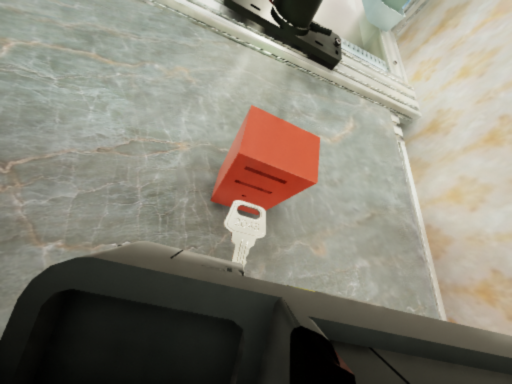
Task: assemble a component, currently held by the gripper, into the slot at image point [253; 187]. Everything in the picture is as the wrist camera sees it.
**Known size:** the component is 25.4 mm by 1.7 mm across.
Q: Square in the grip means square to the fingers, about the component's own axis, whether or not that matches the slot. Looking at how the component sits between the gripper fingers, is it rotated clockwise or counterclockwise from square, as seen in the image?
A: Clockwise

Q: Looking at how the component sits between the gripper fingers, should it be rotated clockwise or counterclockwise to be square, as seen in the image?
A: Counterclockwise

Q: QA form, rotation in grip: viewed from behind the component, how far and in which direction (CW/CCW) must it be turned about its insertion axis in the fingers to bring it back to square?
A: 12° CCW

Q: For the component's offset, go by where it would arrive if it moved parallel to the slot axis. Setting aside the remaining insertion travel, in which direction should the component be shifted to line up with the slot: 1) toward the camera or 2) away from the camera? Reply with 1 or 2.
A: 2

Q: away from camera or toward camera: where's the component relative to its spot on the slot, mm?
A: toward camera, 13 mm
